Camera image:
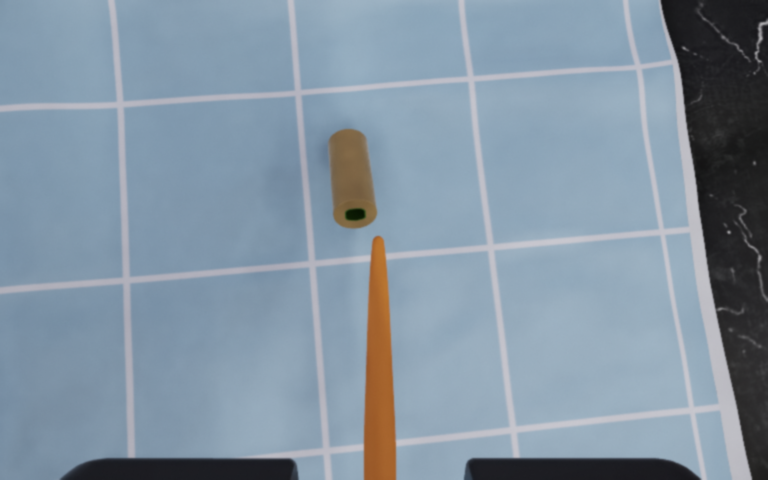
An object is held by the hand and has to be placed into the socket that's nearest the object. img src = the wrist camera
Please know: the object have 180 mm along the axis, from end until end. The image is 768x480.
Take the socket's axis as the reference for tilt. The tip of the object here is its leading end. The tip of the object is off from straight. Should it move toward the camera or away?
away
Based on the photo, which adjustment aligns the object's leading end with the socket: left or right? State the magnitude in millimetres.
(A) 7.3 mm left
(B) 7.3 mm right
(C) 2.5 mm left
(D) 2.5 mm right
A
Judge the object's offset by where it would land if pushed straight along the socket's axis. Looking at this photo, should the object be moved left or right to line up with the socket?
It should be moved left.
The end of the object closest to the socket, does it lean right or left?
It leans right.
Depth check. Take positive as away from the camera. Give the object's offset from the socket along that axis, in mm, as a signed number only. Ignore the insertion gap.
+6.0
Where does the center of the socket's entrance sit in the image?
(355, 214)
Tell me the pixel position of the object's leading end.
(378, 236)
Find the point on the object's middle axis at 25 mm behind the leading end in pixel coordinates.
(378, 297)
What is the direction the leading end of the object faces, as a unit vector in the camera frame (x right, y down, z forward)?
[-0.01, -0.83, 0.56]
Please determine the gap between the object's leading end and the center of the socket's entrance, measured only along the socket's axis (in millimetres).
6.6
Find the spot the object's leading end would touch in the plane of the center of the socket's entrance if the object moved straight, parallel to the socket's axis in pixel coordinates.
(376, 222)
